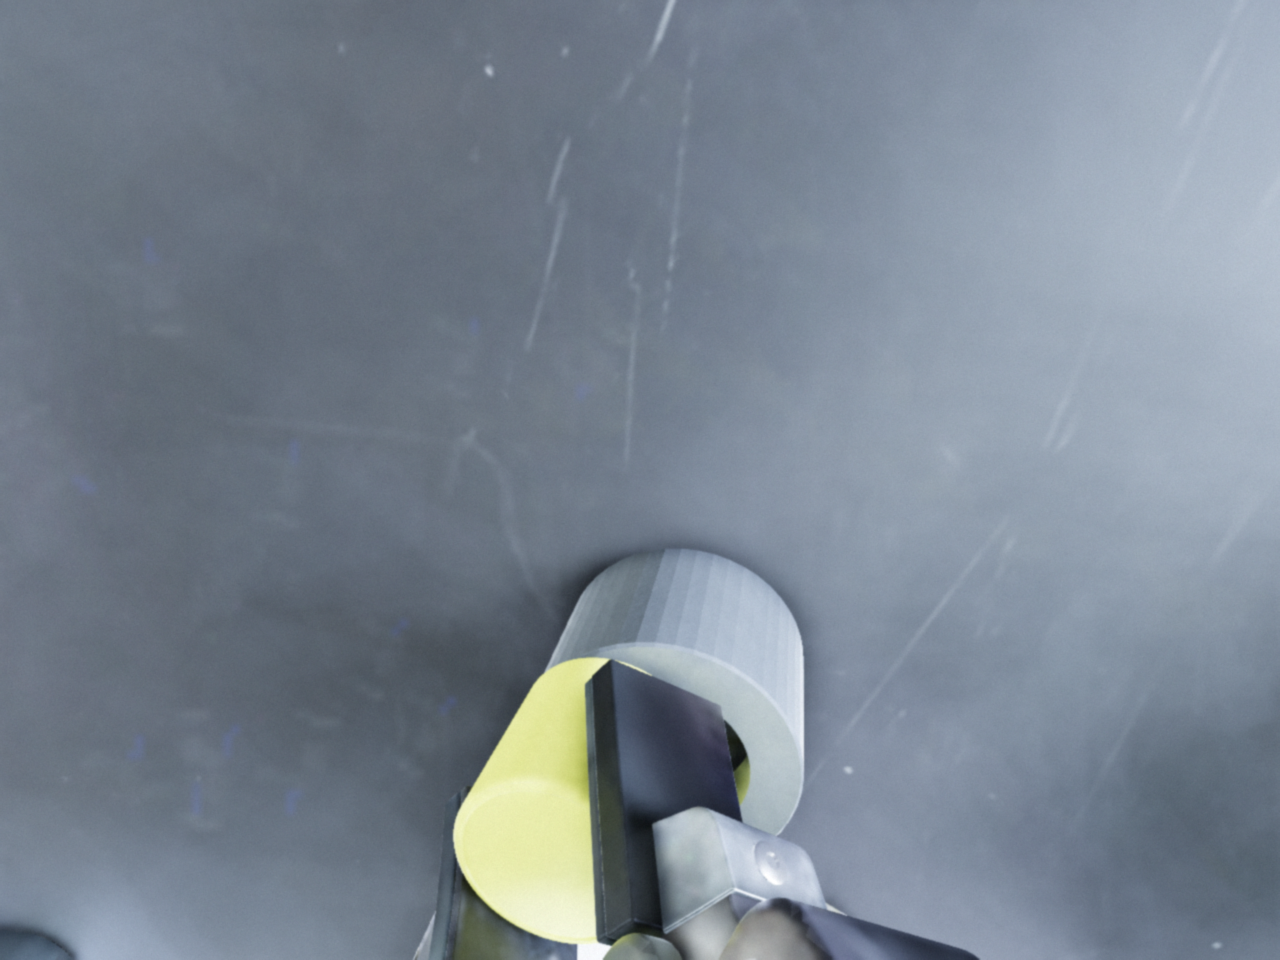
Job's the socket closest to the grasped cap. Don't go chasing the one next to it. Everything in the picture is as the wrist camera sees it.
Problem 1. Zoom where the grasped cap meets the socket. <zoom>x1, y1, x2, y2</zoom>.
<zoom>300, 410, 820, 930</zoom>
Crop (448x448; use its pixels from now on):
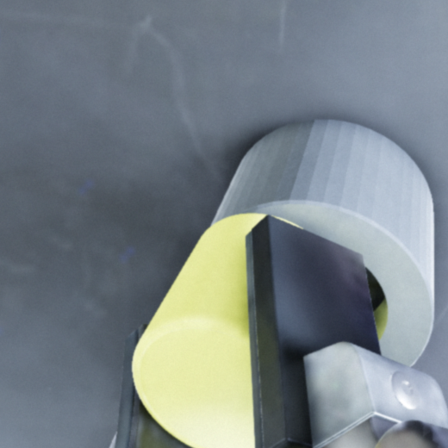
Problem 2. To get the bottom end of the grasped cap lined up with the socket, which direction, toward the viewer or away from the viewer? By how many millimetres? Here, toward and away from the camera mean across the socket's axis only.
5.1 mm away
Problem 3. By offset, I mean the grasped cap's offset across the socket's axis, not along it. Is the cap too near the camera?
Yes
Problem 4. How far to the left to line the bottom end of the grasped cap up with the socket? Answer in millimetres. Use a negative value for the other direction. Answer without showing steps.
-9.6
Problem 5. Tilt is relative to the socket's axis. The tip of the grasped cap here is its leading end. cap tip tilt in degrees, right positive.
4
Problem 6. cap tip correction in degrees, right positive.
-4
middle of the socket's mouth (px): x=308, y=306
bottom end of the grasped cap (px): x=266, y=278
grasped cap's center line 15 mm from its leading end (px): x=242, y=332
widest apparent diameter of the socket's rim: 158 px
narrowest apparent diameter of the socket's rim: 121 px
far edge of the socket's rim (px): x=292, y=362
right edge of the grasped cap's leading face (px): x=339, y=303
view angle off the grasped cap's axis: 43°
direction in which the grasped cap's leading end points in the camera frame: [0.25, -0.37, 0.89]
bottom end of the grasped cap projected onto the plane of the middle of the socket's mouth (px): x=267, y=273
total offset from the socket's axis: 10.9 mm
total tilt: 4°
